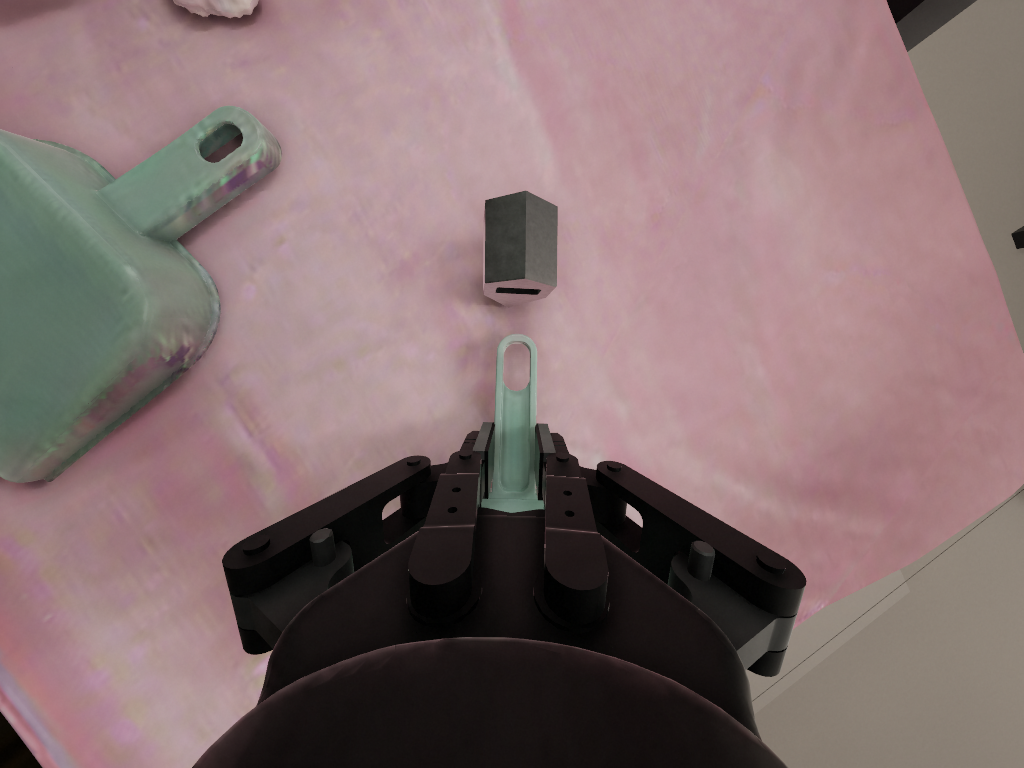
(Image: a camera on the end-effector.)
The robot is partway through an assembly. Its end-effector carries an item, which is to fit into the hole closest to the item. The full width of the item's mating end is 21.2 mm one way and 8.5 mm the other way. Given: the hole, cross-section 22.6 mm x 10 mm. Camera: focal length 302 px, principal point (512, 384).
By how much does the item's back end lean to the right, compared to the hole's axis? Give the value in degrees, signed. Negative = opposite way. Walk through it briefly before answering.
Leading end at (517, 334)
50 mm back along its center line: (515, 430)
If it were straight, that would be at (516, 430)
The difference has a component of 1.2 px to the left
At about 1.91 px/mm, that's 1.2 / 1.91 = 0.6 mm
Its back end leans asin(0.6 / 50) = 1° that way, so its leading end points to the right
=> -1
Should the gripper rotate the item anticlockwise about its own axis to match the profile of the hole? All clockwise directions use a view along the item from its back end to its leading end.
no
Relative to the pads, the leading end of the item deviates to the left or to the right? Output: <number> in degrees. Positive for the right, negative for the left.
0
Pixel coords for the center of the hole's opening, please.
(518, 291)
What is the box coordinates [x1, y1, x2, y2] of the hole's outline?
[495, 287, 542, 294]
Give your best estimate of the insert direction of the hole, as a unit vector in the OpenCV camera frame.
[0.01, -1.00, -0.02]
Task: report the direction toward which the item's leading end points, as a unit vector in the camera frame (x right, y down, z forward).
[0.02, -1.00, 0.02]
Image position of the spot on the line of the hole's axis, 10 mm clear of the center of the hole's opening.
(517, 310)
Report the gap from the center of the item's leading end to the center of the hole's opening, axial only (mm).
21.8
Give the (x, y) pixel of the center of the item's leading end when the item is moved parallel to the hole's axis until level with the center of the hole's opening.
(517, 293)
